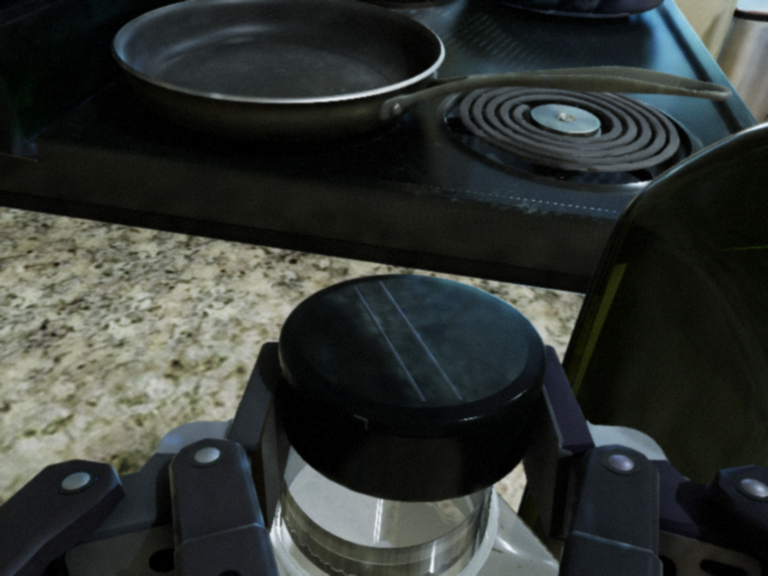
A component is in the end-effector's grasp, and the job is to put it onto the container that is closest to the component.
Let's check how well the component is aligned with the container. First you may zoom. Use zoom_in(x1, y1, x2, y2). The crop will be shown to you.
zoom_in(100, 126, 550, 576)
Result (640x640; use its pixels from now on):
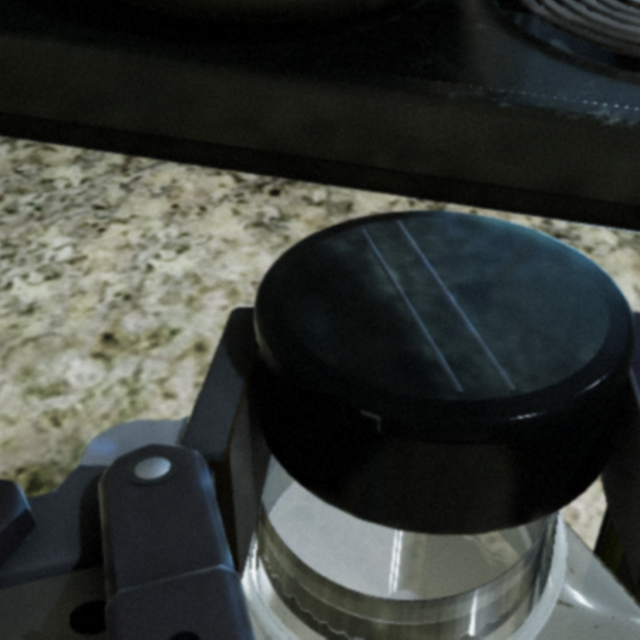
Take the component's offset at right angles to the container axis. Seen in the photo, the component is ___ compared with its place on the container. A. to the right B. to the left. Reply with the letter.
A
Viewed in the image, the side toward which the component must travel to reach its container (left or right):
Left
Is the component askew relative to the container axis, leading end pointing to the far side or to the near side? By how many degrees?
near side, 9°
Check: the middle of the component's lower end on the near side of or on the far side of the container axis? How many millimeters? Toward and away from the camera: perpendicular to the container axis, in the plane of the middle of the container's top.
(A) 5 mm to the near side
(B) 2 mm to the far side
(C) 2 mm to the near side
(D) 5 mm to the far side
D
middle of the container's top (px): [406, 462]
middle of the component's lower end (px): [436, 400]
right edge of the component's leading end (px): [614, 416]
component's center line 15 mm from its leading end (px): [443, 320]
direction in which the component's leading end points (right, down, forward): [-0.05, 0.87, 0.49]
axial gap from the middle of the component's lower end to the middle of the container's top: 9 mm
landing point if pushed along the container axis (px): [432, 437]
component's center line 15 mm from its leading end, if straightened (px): [443, 330]
